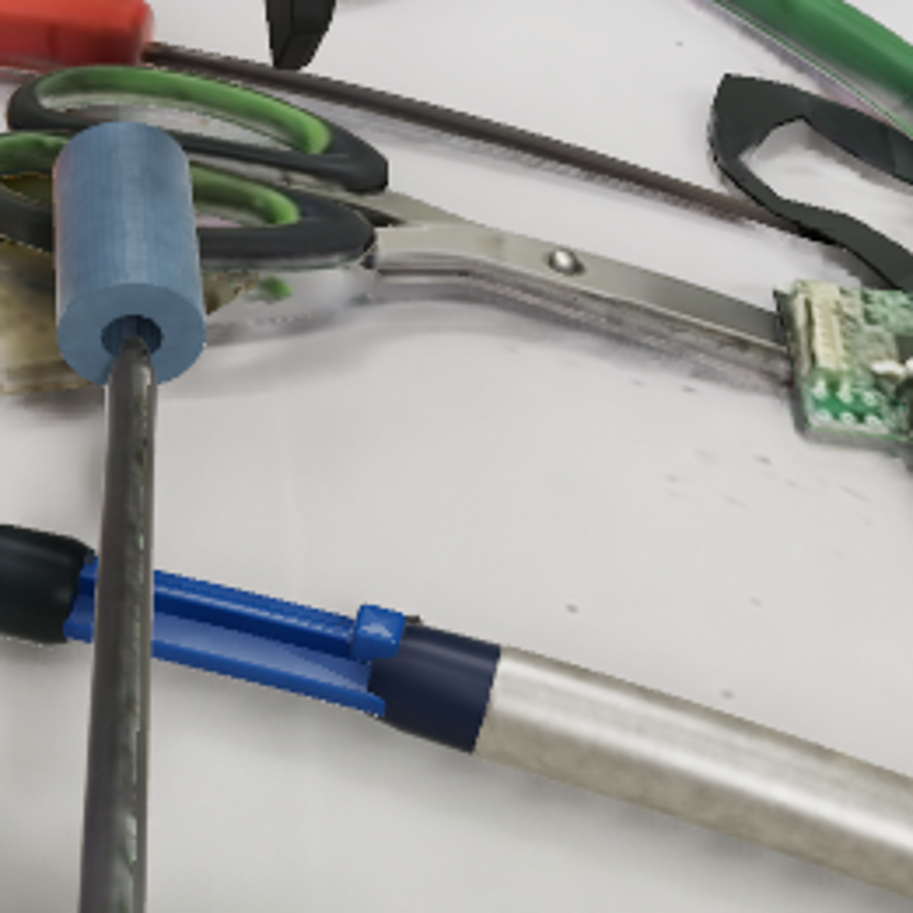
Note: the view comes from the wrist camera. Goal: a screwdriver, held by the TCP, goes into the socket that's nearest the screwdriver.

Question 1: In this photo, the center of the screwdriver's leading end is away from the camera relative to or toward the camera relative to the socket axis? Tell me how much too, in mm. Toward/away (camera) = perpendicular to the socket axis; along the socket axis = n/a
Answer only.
0 mm
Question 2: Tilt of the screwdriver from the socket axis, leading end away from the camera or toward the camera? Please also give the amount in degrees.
away, 13°
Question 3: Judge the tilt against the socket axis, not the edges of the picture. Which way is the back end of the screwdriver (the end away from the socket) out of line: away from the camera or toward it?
Toward it
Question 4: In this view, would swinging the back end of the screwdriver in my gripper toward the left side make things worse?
Yes
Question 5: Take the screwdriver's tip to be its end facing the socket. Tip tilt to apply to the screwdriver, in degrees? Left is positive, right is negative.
+3°
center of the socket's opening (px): (132, 337)
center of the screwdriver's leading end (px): (134, 345)
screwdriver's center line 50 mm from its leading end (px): (124, 550)
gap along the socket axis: 2 mm
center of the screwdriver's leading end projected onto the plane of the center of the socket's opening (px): (133, 335)
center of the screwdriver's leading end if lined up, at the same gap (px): (132, 348)
